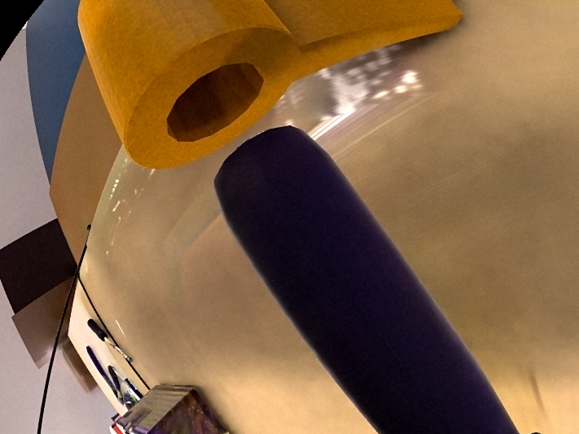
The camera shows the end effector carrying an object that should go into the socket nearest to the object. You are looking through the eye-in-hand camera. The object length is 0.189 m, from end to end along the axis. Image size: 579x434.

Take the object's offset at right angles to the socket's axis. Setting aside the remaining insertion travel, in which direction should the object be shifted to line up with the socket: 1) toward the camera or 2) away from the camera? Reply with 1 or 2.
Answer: 2

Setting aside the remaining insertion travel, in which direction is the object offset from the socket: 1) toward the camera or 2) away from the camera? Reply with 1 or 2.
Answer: 1

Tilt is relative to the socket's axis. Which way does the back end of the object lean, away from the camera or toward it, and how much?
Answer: Toward the camera, 7 degrees.

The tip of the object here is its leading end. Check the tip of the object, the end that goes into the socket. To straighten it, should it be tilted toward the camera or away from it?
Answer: Toward the camera

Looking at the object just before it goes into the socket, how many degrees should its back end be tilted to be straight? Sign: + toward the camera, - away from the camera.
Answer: -7°
